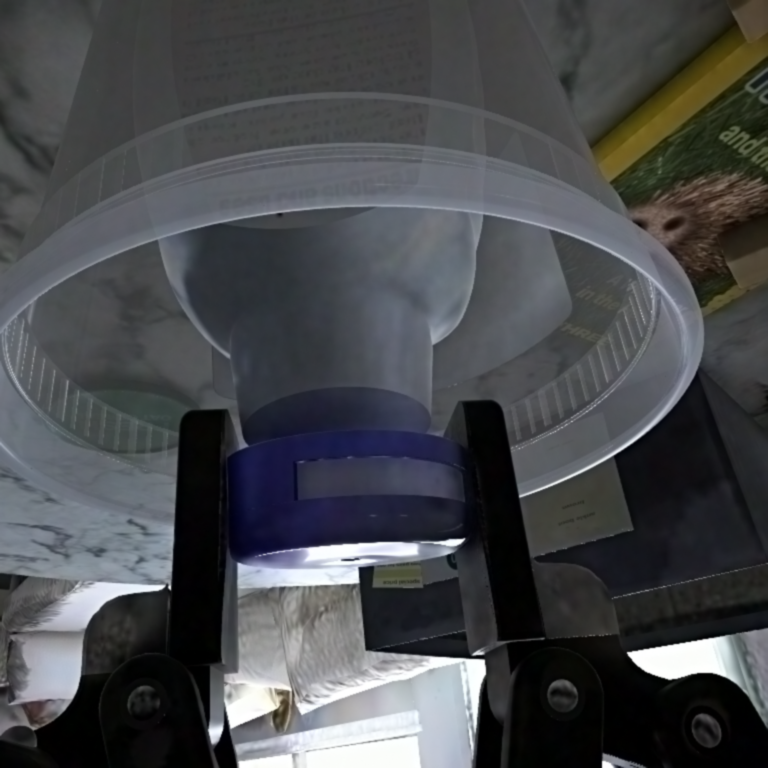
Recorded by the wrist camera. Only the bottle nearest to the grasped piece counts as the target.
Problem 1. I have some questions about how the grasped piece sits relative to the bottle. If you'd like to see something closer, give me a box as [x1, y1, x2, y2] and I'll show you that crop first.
[220, 270, 630, 680]
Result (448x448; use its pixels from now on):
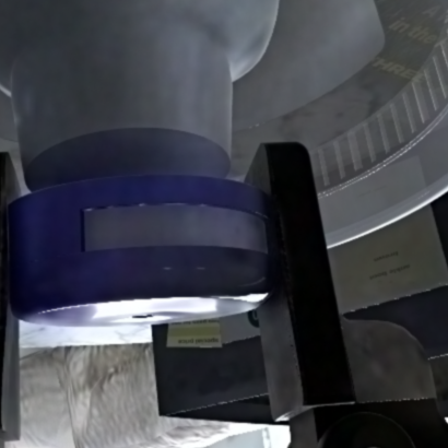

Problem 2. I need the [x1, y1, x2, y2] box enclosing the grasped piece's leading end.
[2, 173, 270, 238]

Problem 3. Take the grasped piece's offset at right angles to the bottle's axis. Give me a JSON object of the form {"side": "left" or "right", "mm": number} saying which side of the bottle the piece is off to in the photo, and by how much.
{"side": "right", "mm": 1.0}

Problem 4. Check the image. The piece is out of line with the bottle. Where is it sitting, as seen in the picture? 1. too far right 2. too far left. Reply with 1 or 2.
1

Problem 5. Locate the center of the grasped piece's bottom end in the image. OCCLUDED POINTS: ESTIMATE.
(137, 210)

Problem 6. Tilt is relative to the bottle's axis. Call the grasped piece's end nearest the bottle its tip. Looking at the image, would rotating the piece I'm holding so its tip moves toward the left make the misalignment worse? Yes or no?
No

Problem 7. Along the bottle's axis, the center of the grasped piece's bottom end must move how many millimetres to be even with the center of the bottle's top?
3.6 mm

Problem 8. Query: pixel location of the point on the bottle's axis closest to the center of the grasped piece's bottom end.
(130, 198)

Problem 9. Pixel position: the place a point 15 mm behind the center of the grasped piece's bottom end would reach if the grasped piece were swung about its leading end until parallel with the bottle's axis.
(145, 308)

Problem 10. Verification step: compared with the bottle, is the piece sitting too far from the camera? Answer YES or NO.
YES

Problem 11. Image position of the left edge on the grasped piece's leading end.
(3, 218)

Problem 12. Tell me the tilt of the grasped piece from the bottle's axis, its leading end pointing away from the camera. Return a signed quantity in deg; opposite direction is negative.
-9

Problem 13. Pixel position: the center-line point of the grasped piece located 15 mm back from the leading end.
(142, 311)

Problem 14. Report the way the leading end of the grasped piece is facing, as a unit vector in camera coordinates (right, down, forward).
[-0.06, -0.94, 0.33]

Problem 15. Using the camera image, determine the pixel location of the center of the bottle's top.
(128, 176)
